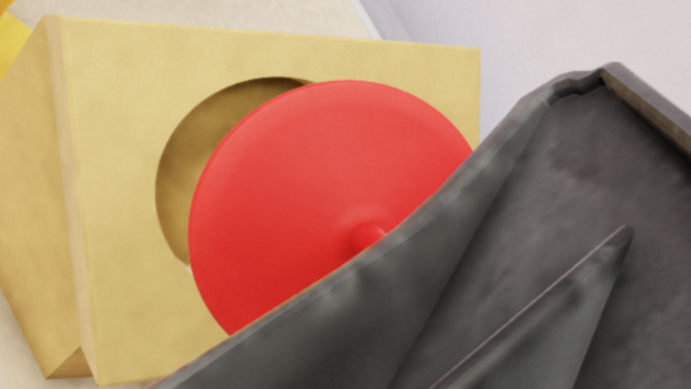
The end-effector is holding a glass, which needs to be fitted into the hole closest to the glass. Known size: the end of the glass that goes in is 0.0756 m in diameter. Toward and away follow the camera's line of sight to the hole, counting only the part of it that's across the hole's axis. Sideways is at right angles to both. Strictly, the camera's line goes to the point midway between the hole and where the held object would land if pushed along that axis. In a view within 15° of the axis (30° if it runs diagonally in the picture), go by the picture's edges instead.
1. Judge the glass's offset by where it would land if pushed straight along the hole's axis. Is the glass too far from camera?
No
